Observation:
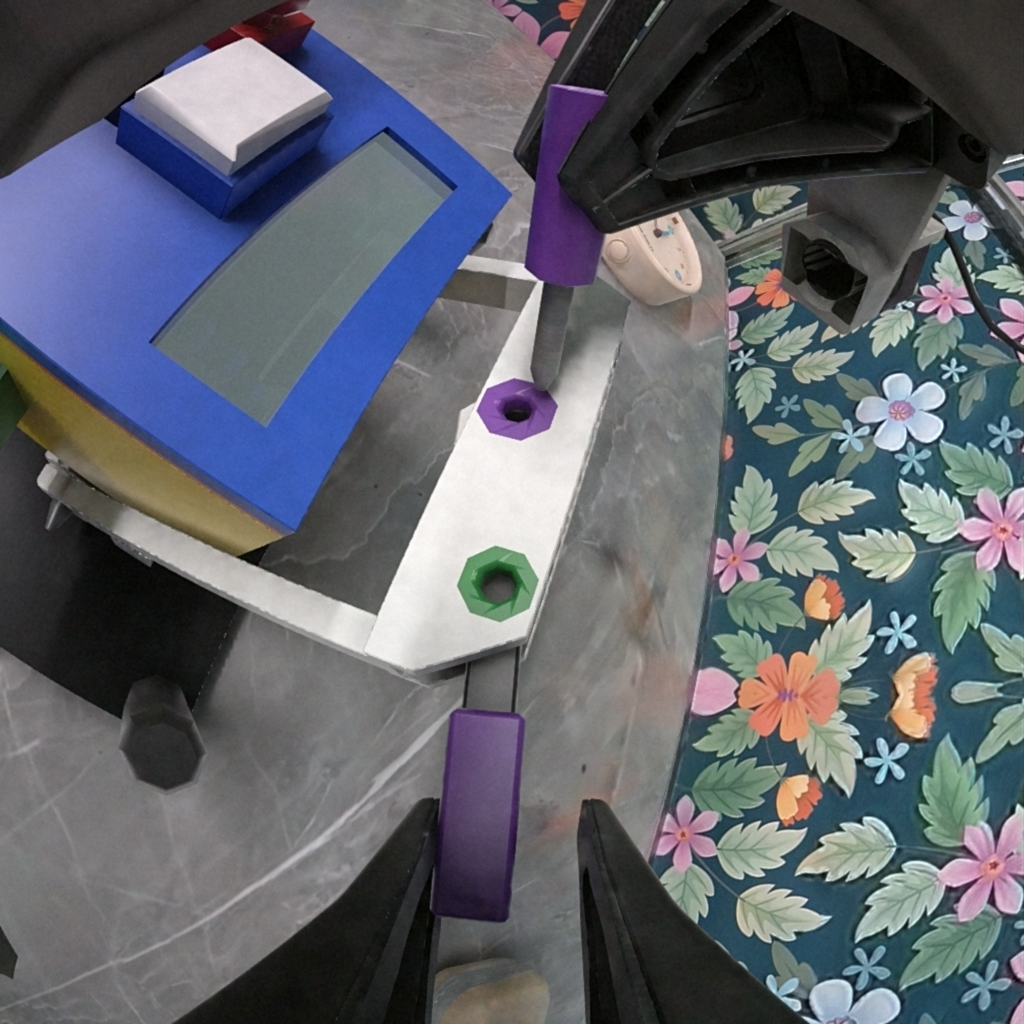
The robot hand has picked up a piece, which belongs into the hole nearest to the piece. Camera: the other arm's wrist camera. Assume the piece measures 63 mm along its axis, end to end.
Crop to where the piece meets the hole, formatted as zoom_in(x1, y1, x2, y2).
zoom_in(420, 270, 610, 460)
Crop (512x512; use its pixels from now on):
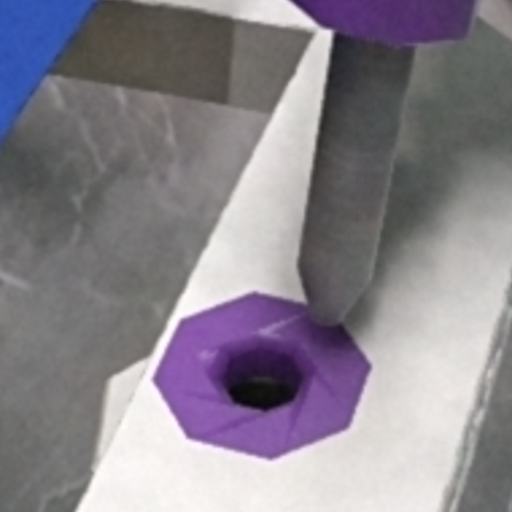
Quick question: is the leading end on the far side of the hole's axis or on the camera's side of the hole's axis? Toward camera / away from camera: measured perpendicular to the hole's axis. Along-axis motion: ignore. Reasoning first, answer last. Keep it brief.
Leading end at [325, 319], hole at [262, 371]
Gap along the axis ≈ 4.1 mm
Pushed straight in, it lands at [324, 351]
Its miss has a component of 21.7 px away from the camera
Scale that way ≈ 9.13 px/mm
Offset = 21.7 / 9.13 = 2.4 mm
Final answer: far side
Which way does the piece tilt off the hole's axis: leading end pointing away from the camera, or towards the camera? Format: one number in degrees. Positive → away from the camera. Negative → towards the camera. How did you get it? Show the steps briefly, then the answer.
If it were straight, the piece would be seen about 42° from end-on
It's seen about 54° from end-on
Its rear end leans 54 - 42 = 12° away from the camera, so its leading end points towards the camera
Final answer: -12
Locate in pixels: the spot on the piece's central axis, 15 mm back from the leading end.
[353, 162]
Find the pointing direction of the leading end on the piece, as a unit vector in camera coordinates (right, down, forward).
[-0.10, 0.62, 0.77]
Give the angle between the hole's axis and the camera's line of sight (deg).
40
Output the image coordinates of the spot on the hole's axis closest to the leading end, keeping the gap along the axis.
[261, 339]
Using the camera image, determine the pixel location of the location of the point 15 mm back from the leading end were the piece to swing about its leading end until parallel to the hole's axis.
[331, 183]
